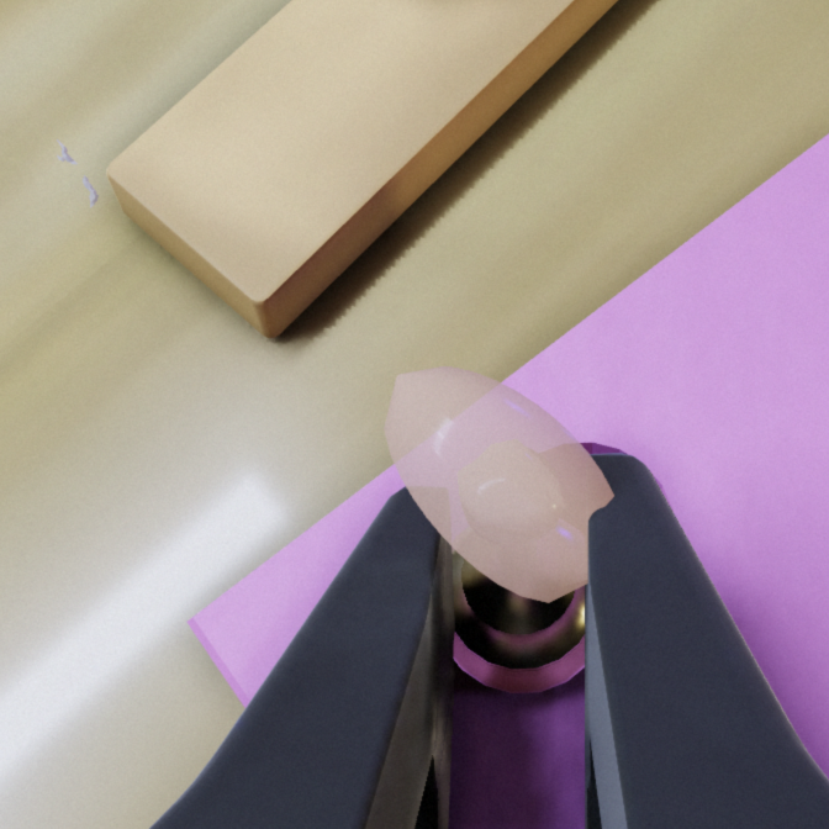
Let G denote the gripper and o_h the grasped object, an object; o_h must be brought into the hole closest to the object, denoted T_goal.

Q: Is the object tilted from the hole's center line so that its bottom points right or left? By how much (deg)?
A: 0.0°
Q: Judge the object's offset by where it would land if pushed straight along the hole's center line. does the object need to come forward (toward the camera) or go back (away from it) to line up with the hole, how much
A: back, 4.8 mm
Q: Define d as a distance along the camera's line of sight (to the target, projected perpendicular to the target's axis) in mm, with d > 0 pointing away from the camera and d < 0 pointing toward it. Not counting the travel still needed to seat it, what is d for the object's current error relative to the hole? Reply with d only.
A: -4.8
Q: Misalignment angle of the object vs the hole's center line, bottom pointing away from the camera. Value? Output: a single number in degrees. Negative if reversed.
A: 1.1
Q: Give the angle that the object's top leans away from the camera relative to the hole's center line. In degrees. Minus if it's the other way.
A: -1.1
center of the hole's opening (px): (584, 529)
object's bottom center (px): (521, 603)
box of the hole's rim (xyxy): [494, 442, 674, 620]
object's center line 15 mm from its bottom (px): (515, 535)
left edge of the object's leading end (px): (433, 606)
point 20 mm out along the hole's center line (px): (585, 417)
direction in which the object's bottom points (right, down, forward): [0.06, 0.52, 0.85]
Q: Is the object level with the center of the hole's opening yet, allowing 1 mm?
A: yes
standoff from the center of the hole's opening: 0.3 mm
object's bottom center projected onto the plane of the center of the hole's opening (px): (521, 605)
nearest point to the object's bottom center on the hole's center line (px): (584, 528)
